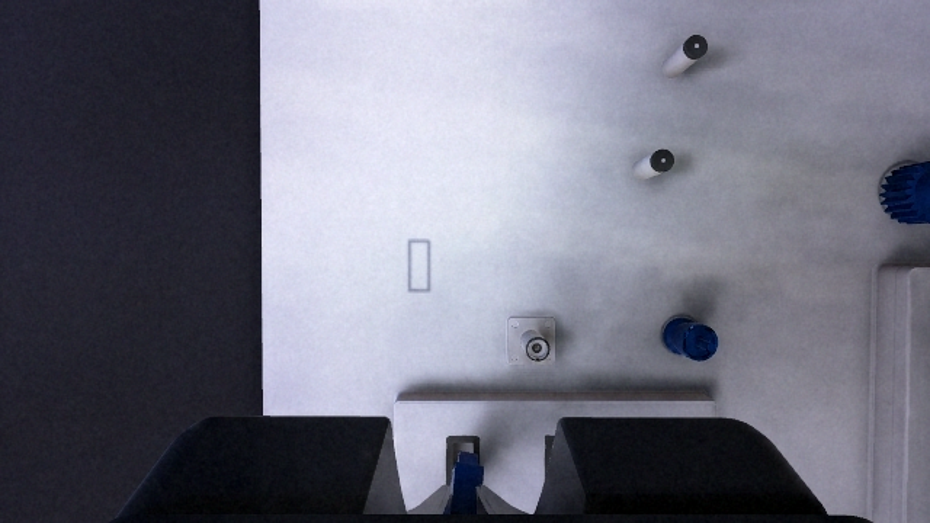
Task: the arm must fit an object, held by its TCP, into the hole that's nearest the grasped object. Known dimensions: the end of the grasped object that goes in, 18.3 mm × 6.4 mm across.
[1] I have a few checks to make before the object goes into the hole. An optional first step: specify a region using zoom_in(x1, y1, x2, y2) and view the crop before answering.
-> zoom_in(380, 373, 530, 523)
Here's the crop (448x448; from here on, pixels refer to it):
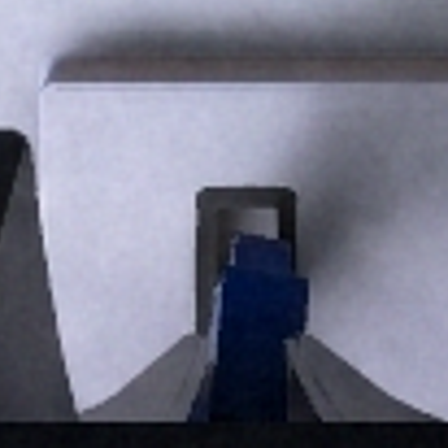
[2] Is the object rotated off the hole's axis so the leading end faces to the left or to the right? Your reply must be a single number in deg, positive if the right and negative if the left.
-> 1
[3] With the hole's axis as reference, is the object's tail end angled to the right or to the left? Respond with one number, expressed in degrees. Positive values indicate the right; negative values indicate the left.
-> -1
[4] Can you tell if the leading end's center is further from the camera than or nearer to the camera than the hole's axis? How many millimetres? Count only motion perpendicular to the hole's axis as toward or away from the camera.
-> nearer, 0.6 mm
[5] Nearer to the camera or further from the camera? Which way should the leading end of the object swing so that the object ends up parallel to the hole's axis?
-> further
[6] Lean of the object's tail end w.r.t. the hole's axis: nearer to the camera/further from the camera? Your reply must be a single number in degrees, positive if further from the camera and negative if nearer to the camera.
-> 5
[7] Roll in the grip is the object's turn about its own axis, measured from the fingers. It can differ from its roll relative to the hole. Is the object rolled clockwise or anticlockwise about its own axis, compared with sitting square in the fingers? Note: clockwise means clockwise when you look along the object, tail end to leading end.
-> clockwise
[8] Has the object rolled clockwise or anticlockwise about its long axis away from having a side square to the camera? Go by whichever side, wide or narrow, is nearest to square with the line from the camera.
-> clockwise
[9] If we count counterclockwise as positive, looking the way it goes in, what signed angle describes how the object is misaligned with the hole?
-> -10°
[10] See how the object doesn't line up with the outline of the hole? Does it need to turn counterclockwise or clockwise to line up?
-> counterclockwise
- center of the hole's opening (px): (245, 287)
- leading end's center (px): (248, 310)
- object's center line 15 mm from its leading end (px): (247, 392)
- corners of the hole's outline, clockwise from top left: (215, 207), (277, 207), (276, 366), (214, 366)
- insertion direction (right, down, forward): [-0.01, -0.02, 1.00]
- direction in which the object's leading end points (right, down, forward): [0.00, -0.12, 0.99]
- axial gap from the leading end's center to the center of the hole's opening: 7.1 mm
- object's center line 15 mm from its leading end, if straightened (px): (249, 379)
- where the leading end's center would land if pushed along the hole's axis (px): (248, 281)
